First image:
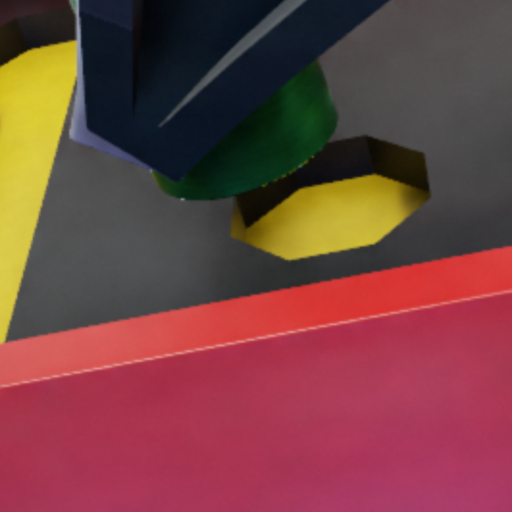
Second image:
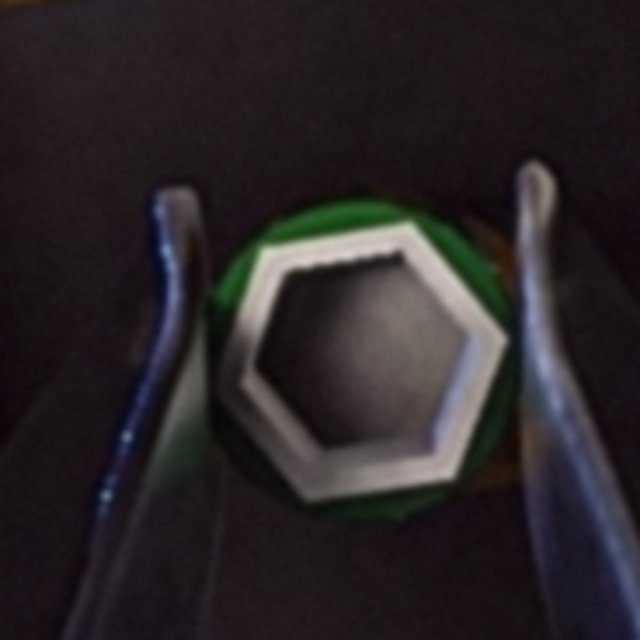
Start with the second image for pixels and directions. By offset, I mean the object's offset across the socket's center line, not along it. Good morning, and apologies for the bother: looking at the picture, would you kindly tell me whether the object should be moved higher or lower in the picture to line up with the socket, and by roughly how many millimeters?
Lower, by 6 mm

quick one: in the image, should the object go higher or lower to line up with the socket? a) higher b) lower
b

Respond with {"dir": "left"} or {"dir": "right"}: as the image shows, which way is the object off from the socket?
{"dir": "left"}

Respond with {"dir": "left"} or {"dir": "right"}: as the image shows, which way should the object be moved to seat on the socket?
{"dir": "right"}

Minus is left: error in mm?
-6 mm

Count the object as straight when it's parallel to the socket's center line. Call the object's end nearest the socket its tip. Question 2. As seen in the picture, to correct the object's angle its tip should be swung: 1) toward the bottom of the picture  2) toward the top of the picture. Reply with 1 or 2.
2

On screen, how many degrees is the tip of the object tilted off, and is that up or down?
6°, down

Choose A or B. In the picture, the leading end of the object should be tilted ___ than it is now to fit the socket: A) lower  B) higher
B
